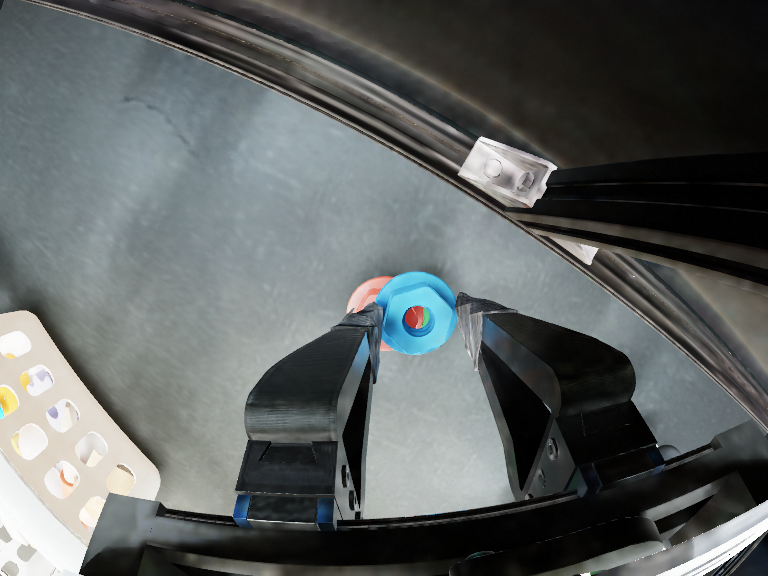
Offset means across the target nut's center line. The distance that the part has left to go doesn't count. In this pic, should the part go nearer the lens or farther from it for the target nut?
Farther
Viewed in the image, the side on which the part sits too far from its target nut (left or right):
Right
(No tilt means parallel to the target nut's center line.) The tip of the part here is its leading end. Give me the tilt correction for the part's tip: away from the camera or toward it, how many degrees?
Toward the camera, 4°
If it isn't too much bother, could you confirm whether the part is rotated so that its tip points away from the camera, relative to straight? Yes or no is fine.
Yes
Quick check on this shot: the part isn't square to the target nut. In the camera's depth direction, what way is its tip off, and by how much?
Away from the camera, 4°
